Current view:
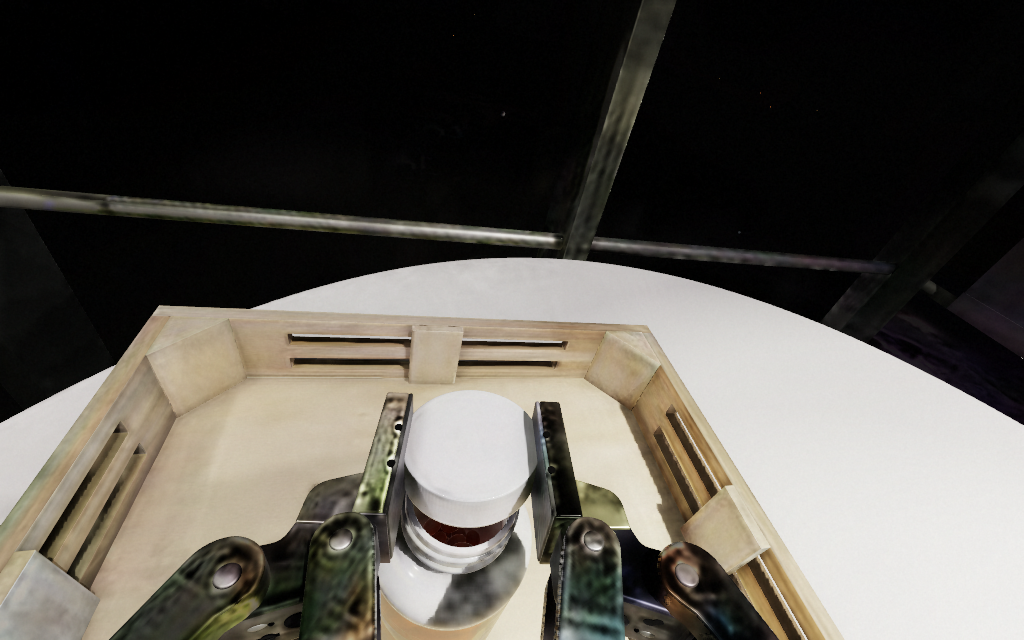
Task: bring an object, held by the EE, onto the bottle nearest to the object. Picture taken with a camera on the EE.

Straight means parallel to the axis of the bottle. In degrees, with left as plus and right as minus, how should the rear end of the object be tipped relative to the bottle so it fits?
-6.2°

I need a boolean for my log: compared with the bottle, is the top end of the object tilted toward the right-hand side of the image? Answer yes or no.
no

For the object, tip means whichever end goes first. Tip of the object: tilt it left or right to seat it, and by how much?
Left by 6.2°

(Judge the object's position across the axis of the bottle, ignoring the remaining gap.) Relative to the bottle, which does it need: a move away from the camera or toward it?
toward

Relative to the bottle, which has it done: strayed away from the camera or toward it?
away

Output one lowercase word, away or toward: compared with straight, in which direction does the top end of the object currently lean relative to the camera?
away

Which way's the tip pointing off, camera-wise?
Toward the camera.

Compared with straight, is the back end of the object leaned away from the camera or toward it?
Away from the camera
